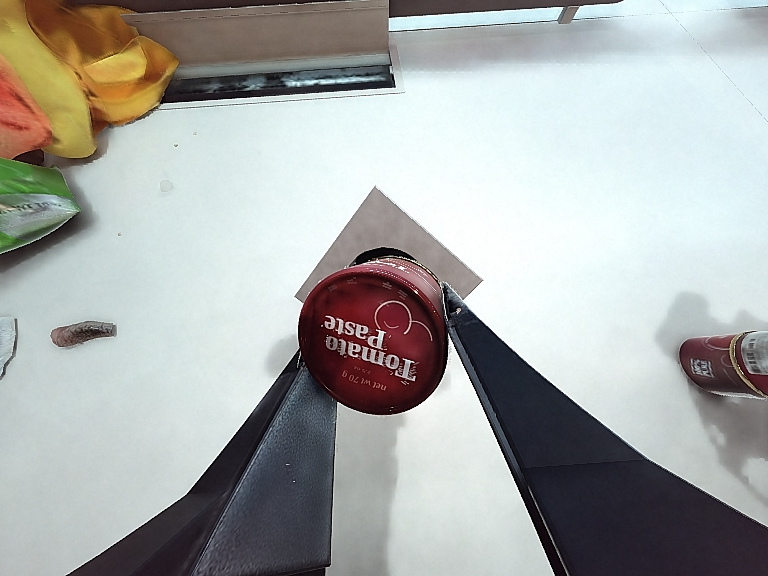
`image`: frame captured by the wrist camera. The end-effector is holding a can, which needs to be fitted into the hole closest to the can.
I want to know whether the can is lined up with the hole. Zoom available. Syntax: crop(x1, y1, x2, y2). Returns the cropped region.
crop(300, 180, 490, 370)
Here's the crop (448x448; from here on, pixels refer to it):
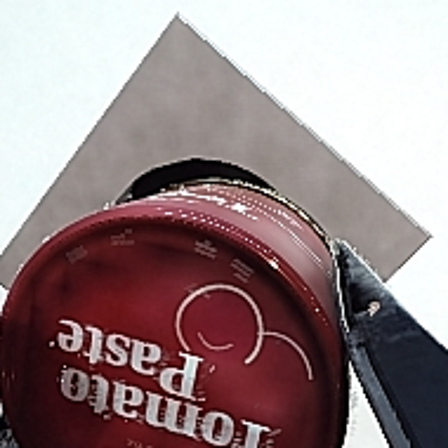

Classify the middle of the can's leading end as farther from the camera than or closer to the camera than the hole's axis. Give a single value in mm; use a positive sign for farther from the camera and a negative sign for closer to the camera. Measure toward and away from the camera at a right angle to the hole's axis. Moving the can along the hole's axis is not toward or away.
-3

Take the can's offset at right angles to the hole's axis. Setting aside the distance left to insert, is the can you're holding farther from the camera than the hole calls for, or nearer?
Nearer

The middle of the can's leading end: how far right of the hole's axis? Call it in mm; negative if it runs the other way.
6

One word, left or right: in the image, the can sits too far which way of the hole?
right

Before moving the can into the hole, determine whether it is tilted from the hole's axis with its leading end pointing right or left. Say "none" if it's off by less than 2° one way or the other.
right

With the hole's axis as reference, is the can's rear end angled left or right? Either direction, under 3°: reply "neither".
left
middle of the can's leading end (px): (216, 311)
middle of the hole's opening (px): (202, 260)
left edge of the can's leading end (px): (96, 276)
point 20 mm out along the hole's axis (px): (195, 286)
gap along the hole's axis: 39 mm
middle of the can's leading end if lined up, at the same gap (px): (186, 318)
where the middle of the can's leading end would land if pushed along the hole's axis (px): (225, 254)
